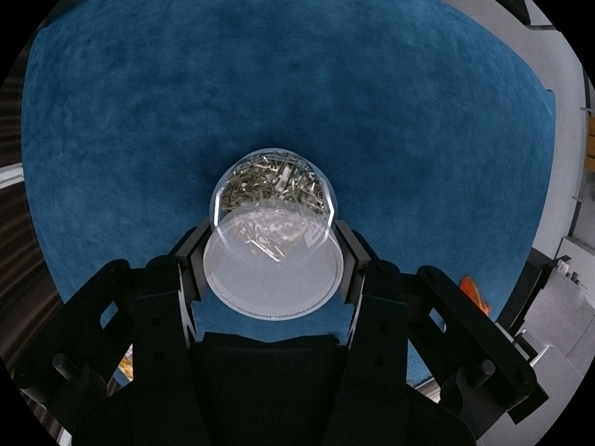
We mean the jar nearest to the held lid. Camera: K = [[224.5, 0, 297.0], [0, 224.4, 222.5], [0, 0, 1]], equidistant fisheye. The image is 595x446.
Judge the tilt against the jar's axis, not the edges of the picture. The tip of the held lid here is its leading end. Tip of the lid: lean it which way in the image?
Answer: Left
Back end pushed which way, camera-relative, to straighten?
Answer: Toward the camera.
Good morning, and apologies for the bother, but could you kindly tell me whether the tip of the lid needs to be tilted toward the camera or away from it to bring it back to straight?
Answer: Away
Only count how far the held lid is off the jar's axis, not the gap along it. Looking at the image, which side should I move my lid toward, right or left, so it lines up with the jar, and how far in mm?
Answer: Right, 2 mm
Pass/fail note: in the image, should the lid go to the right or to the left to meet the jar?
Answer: To the right
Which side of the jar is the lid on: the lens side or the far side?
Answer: the far side
